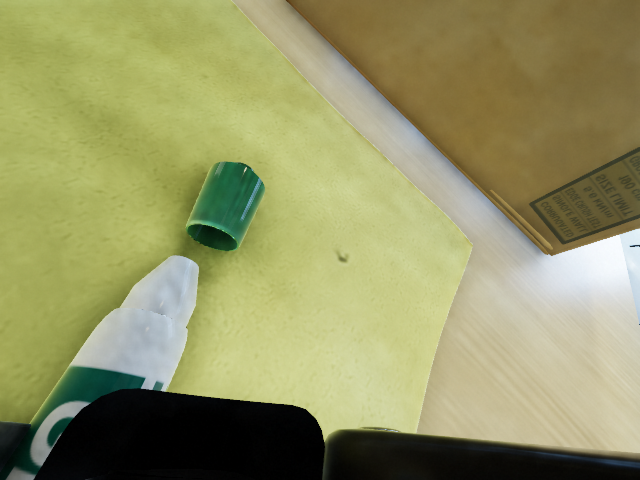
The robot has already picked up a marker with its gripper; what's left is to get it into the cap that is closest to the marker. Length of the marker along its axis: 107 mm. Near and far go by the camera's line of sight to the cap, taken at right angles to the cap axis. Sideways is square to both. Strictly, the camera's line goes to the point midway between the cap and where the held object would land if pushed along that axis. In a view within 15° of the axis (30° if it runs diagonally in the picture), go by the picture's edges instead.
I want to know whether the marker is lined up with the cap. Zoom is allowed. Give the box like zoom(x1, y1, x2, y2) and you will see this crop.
zoom(50, 140, 330, 420)
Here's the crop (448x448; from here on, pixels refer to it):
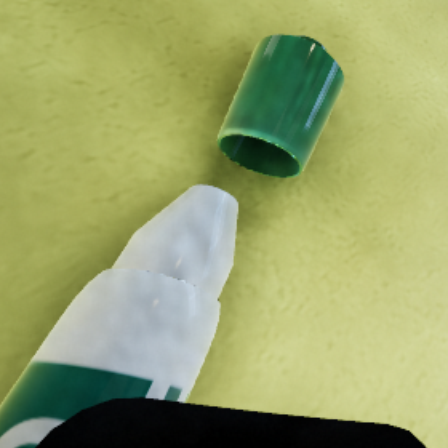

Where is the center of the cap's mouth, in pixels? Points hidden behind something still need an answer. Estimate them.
(260, 157)

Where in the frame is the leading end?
(214, 198)

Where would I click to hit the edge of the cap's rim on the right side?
(298, 172)

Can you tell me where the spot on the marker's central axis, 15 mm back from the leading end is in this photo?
(167, 283)

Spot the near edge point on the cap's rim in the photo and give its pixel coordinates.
(269, 141)

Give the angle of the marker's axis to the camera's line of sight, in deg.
64

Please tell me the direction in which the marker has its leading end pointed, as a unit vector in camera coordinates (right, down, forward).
[0.10, -0.76, 0.64]

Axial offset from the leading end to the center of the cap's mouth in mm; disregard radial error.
10.0 mm

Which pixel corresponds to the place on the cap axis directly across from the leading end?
(238, 206)

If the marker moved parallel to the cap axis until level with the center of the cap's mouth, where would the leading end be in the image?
(238, 149)

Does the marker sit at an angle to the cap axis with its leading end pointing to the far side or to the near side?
far side

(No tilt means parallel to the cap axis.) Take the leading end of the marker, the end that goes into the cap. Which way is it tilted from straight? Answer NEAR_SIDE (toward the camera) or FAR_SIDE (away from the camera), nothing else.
FAR_SIDE
